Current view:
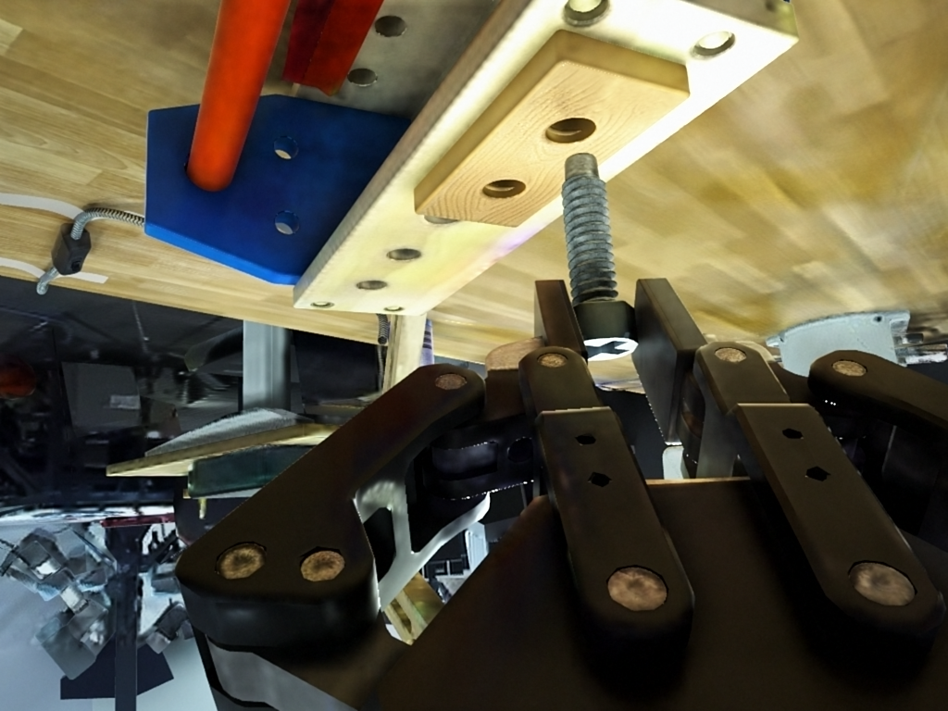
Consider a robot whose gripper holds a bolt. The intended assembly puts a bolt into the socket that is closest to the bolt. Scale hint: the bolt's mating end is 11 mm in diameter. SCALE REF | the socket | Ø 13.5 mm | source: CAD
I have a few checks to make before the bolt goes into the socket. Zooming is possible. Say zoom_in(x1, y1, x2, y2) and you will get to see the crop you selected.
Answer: zoom_in(380, 0, 680, 300)
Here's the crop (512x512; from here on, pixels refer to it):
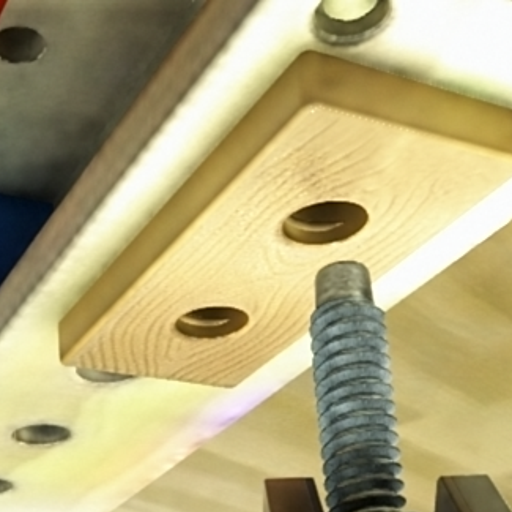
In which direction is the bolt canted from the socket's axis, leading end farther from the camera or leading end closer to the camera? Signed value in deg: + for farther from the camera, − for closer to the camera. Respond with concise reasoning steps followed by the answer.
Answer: If it were straight, the bolt would be seen about 63° from end-on
It's seen about 60° from end-on
Its back end leans 63 - 60 = 3° closer to the camera, so its leading end points farther from the camera
Answer: 3
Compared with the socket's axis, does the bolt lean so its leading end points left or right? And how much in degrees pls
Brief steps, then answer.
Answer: Leading end at [341, 273]
30 mm back along its center line: [361, 458]
If it were straight, that would be at [363, 462]
The difference has a component of 1.7 px left
At about 7.02 px/mm, that's 1.7 / 7.02 = 0.2 mm
Its back end leans asin(0.2 / 30) = 0° that way
Answer: 0 degrees
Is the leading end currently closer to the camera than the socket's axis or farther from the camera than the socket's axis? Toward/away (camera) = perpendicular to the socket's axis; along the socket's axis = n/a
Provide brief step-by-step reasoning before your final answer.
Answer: Leading end at [341, 273], socket at [325, 224]
Gap along the axis ≈ 11.4 mm
Pushed straight in, it lands at [333, 204]
Its miss has a component of 18.3 px closer to the camera
Scale that way ≈ 3.3 px/mm
Offset = 18.3 / 3.3 = 5.5 mm
Answer: Closer
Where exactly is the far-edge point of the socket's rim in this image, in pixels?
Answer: [328, 245]
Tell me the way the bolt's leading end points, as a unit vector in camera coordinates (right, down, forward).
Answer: [-0.05, -0.96, 0.27]
